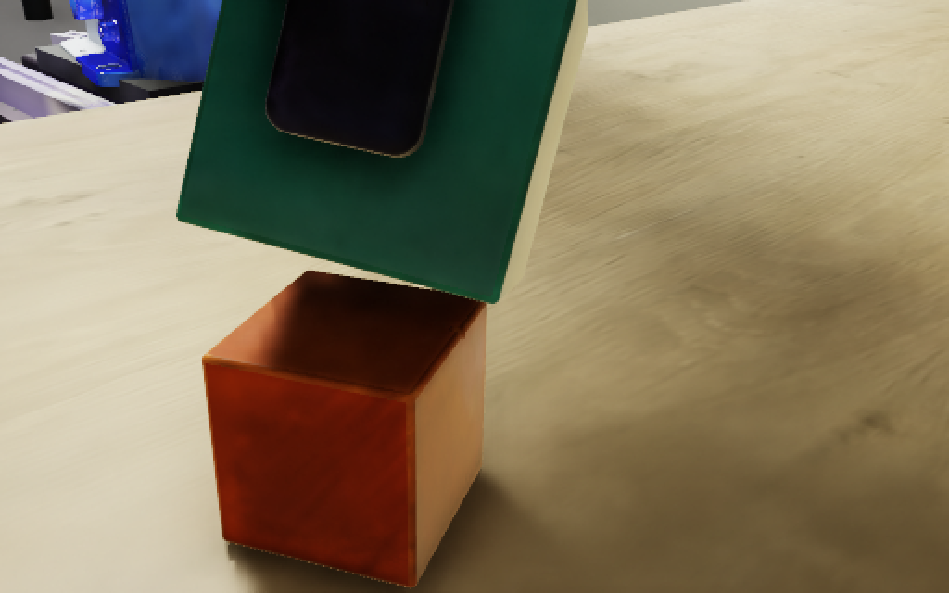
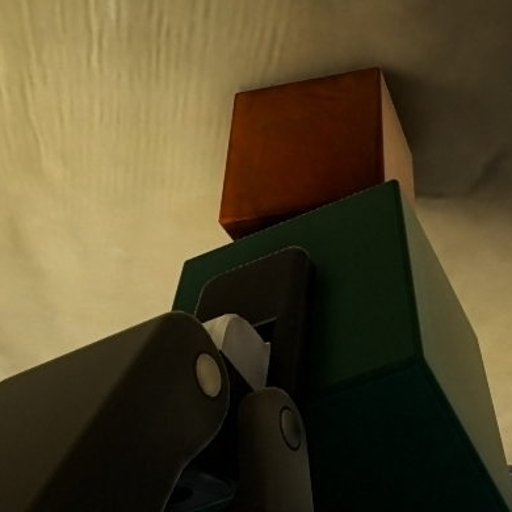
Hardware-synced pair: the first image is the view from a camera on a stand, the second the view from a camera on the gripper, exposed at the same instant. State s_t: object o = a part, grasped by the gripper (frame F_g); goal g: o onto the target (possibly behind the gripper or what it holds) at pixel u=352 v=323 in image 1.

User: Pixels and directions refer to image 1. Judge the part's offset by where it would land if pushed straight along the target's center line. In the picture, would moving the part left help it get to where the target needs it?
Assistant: Yes
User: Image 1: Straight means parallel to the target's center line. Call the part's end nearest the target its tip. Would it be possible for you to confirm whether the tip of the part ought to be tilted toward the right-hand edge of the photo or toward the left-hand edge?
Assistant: It ought to be tilted toward the right-hand edge.
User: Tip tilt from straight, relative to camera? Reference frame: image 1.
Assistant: 17° toward the camera.
